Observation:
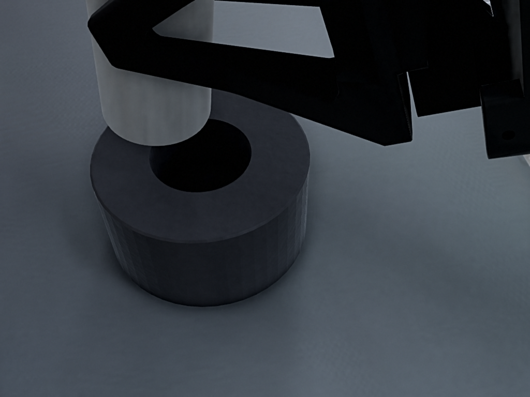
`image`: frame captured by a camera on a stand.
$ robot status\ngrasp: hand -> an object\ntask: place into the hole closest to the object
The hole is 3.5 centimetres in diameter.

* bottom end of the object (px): (157, 109)
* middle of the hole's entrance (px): (200, 153)
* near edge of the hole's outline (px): (207, 191)
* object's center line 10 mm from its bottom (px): (155, 85)
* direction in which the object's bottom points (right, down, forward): [-0.09, 0.64, 0.76]
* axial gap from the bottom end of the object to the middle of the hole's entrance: 0.019 m
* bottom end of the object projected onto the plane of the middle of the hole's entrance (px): (165, 151)

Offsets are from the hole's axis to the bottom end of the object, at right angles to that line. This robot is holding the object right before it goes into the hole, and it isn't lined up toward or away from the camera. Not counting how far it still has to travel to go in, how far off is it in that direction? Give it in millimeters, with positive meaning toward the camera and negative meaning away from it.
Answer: -3 mm

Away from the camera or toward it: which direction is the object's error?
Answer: Away from the camera.

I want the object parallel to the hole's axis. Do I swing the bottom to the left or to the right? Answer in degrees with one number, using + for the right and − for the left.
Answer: 6

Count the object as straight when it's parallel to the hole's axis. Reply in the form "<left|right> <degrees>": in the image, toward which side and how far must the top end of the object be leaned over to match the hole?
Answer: left 6
